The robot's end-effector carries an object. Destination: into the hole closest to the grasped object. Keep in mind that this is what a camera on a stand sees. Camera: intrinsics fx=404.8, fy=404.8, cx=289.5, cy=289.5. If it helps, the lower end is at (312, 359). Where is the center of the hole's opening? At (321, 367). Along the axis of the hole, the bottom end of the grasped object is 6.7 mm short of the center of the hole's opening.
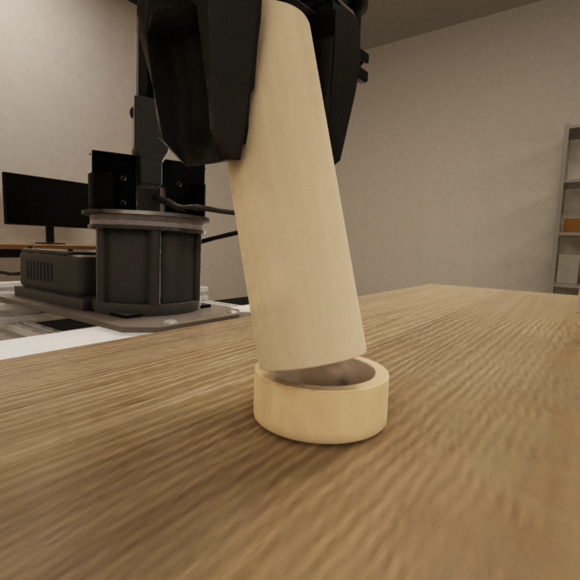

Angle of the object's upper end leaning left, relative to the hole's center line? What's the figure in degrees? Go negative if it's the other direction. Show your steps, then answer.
Lower end at (312, 359)
50 mm back along its center line: (282, 178)
If it were straight, that would be at (320, 168)
The difference has a component of 38.5 px left
At about 3.77 px/mm, that's 38.5 / 3.77 = 10.2 mm
Its upper end leans asin(10.2 / 50) = 12° that way, so its lower end points right
Final answer: 12

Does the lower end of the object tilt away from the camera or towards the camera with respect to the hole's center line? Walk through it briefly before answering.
If it were straight, the object would be seen about 74° from end-on
It's seen about 82° from end-on
Its upper end leans 82 - 74 = 8° away from the camera, so its lower end points towards the camera
Final answer: Towards

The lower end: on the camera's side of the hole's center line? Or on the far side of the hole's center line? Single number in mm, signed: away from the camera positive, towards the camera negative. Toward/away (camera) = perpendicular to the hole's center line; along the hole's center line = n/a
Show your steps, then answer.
Lower end at (312, 359), hole at (321, 367)
Gap along the axis ≈ 6.7 mm
Pushed straight in, it lands at (311, 383)
Its miss has a component of 16.3 px towards the camera
Scale that way ≈ 1.08 px/mm
Offset = 16.3 / 1.08 = 15.1 mm
Final answer: -15.1

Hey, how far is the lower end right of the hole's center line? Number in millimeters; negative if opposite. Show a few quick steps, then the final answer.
Lower end at (312, 359), hole at (321, 367)
Gap along the axis ≈ 6.7 mm
Pushed straight in, it lands at (311, 383)
Its miss has a component of 8.6 px left
Scale that way ≈ 3.47 px/mm
Offset = 8.6 / 3.47 = 2.5 mm
Final answer: -2.5
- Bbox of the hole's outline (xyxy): [268, 353, 375, 385]
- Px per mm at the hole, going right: 3.3
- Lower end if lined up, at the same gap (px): (322, 346)
